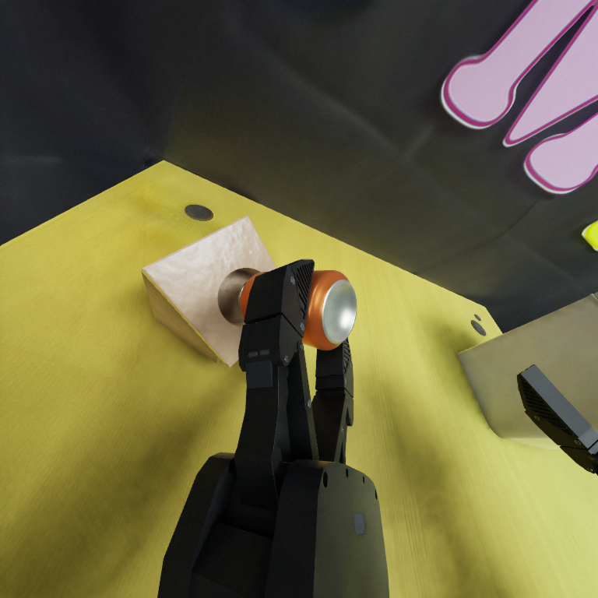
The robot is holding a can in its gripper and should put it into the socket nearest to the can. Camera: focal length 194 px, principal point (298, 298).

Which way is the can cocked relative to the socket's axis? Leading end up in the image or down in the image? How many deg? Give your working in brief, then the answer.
Leading end at (258, 299)
50 mm back along its center line: (286, 303)
If it were straight, that would be at (282, 302)
The difference has a component of 0.7 px down in the image
At about 0.99 px/mm, that's 0.7 / 0.99 = 0.7 mm
Its rear end leans asin(0.7 / 50) = 1° that way, so its leading end points up in the image
So: 1° up

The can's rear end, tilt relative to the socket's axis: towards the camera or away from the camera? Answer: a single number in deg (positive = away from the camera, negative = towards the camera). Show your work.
If it were straight, the can would be seen about 28° from end-on
It's seen about 35° from end-on
Its rear end leans 35 - 28 = 7° away from the camera, so its leading end points towards the camera
So: 7

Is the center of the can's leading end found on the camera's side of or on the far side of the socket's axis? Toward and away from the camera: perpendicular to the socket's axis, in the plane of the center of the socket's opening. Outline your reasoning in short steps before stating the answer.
Leading end at (258, 299), socket at (248, 297)
Gap along the axis ≈ 3.1 mm
Pushed straight in, it lands at (257, 299)
Its miss has a component of 8.8 px away from the camera
Scale that way ≈ 0.77 px/mm
Offset = 8.8 / 0.77 = 11.4 mm
So: far side

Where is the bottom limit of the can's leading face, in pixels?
(255, 322)

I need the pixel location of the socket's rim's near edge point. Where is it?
(217, 294)

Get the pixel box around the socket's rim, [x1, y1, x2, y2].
[217, 267, 273, 327]

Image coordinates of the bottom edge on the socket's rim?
(244, 327)

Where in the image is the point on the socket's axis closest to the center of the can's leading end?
(249, 298)
